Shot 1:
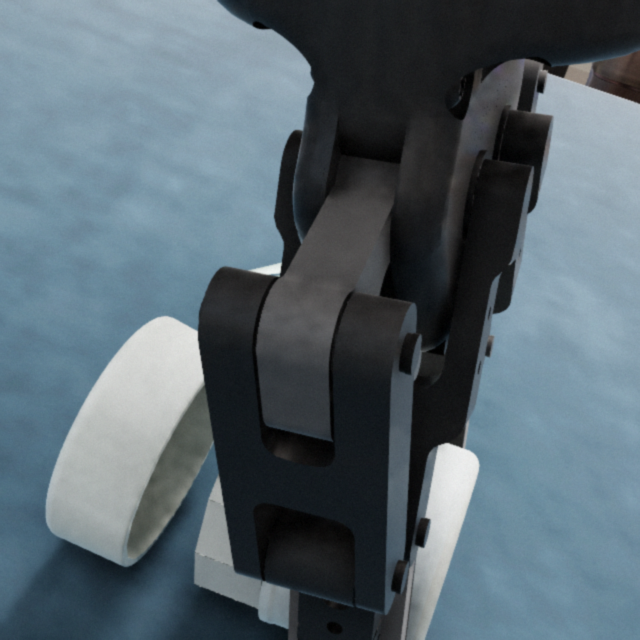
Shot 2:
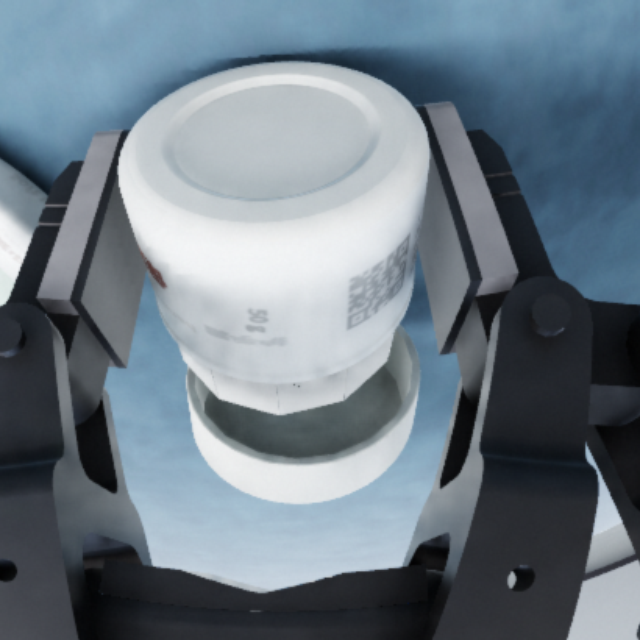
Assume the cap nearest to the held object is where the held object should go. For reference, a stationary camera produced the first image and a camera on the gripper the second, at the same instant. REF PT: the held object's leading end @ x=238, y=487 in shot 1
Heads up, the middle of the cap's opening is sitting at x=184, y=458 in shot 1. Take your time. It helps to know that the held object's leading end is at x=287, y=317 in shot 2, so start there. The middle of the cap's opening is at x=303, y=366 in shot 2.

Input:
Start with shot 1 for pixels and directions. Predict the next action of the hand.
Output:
Swing the held object's back end 6° down in the image and 5° farther from the camera, pivoting on its leading end. Shift the held object 4.9 mm closer to the camera. Then push it straight in.
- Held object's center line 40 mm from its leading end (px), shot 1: x=408, y=549
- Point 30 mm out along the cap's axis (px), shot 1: x=305, y=520
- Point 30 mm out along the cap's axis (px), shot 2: x=302, y=268
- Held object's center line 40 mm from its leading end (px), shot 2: x=274, y=172
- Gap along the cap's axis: 12.9 mm
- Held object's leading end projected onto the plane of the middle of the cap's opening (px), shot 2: x=288, y=355
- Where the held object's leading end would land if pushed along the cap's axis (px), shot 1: x=187, y=461
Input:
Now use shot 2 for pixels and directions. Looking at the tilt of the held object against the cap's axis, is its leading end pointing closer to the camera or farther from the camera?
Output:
Farther
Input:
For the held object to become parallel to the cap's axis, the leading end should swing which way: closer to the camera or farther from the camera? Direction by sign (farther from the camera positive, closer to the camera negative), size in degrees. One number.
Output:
-8
